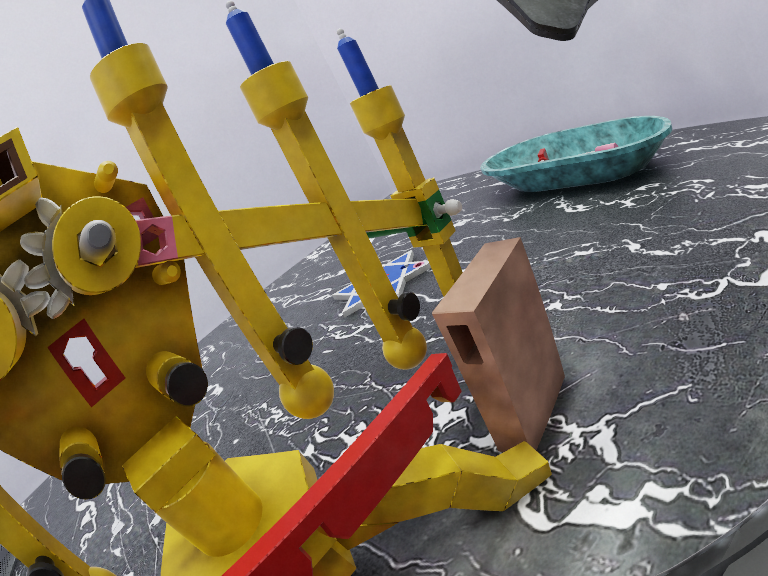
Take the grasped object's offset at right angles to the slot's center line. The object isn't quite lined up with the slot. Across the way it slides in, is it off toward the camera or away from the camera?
toward
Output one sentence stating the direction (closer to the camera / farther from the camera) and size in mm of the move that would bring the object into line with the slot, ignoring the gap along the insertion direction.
Move it 3.6 mm farther from the camera.
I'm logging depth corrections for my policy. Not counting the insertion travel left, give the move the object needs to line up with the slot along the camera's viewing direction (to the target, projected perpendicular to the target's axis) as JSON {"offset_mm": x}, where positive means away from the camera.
{"offset_mm": 3.6}
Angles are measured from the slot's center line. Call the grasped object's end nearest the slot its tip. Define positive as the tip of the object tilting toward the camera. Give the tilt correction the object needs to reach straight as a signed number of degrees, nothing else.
7
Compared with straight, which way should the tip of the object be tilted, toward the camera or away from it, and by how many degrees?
Toward the camera, 7°
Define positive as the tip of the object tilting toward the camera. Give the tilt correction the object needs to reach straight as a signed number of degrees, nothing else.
7
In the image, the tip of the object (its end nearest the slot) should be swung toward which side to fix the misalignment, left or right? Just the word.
left
